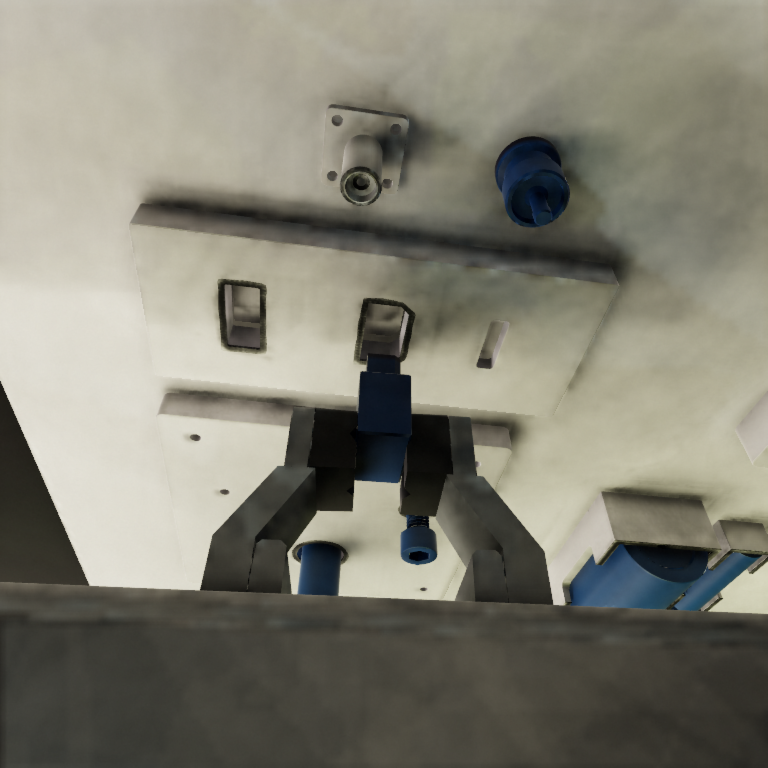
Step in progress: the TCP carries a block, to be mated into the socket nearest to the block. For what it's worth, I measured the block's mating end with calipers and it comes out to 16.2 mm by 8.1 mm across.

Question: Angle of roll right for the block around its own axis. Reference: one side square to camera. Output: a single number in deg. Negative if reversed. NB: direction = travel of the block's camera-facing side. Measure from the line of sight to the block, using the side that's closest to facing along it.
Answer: 5
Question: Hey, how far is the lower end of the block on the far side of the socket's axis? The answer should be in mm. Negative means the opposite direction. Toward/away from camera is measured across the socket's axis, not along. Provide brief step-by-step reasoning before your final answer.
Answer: Leading end at (381, 375), socket at (384, 335)
Gap along the axis ≈ 12.3 mm
Pushed straight in, it lands at (381, 342)
Its miss has a component of 7.5 px farther from the camera
Scale that way ≈ 2.85 px/mm
Offset = 7.5 / 2.85 = 2.6 mm
Answer: 2.6
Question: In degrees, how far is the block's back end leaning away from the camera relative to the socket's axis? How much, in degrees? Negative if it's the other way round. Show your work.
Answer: Leading end at (381, 375)
20 mm back along its center line: (379, 442)
If it were straight, that would be at (380, 437)
The difference has a component of 5.8 px farther from the camera
At about 2.76 px/mm, that's 5.8 / 2.76 = 2.1 mm
Its back end leans asin(2.1 / 20) = 6° that way, so its leading end points closer to the camera
Answer: 6
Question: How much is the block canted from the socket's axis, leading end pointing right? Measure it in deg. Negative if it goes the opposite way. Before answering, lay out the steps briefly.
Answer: Leading end at (381, 375)
20 mm back along its center line: (379, 442)
If it were straight, that would be at (380, 437)
The difference has a component of 0.5 px left
At about 4.35 px/mm, that's 0.5 / 4.35 = 0.1 mm
Its back end leans asin(0.1 / 20) = 0° that way
Answer: 0
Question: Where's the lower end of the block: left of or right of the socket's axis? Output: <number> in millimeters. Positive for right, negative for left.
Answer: -0.5
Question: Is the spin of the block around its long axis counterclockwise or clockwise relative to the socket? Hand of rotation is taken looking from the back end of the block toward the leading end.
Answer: counterclockwise
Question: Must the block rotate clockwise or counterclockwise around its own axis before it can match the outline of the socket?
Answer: clockwise
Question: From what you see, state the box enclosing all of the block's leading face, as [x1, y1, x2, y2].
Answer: [362, 353, 401, 396]
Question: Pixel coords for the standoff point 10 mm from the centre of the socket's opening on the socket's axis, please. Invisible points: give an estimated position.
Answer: (383, 361)
